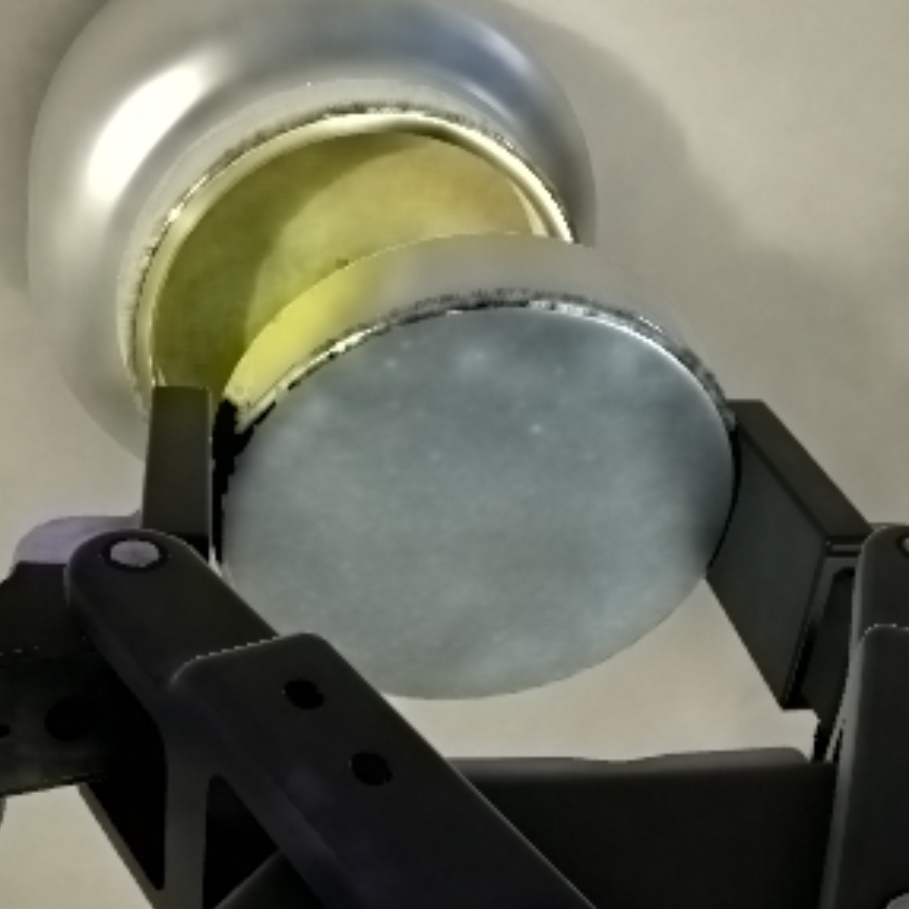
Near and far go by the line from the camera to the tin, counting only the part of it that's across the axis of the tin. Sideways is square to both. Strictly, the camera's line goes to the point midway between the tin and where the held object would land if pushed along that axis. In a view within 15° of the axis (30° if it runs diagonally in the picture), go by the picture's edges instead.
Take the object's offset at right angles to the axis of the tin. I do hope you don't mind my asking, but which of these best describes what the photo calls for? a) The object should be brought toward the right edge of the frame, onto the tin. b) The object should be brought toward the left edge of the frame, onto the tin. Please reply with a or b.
b
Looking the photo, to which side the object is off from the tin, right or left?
Right
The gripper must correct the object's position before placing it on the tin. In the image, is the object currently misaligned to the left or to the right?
To the right
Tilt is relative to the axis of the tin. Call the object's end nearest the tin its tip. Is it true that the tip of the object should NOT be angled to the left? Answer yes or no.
no
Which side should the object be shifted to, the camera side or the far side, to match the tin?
The camera side, 17.1 mm.
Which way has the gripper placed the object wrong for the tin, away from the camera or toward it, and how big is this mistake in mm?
Away from the camera, 17.1 mm.
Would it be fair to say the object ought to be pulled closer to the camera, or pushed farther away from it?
pulled
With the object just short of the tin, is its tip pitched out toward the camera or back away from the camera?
Out toward the camera
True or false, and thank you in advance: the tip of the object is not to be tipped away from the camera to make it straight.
False
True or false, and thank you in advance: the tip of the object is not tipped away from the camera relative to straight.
True
